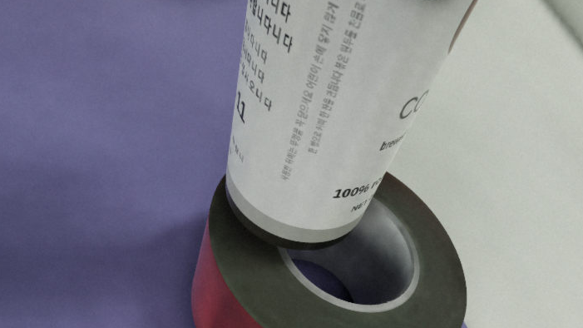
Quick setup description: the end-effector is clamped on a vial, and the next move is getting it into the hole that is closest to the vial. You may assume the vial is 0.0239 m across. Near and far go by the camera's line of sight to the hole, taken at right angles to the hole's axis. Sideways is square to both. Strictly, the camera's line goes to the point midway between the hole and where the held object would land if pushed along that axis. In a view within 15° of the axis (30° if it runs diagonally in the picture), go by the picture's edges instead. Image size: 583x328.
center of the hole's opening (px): (350, 241)
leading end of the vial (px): (293, 200)
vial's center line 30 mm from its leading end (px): (347, 32)
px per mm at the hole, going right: 5.3
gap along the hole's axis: 3.1 mm
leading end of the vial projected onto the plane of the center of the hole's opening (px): (288, 211)
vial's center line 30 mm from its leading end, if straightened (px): (371, 38)

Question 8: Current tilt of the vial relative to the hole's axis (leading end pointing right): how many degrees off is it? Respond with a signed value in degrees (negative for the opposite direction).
5

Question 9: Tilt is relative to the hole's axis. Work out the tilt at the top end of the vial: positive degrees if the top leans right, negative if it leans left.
-5°

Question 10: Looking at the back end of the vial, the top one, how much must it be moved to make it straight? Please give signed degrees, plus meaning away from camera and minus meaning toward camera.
+4°

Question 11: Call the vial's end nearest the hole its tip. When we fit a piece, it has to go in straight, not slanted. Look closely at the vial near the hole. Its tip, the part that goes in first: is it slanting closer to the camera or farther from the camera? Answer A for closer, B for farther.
B
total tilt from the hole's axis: 6°
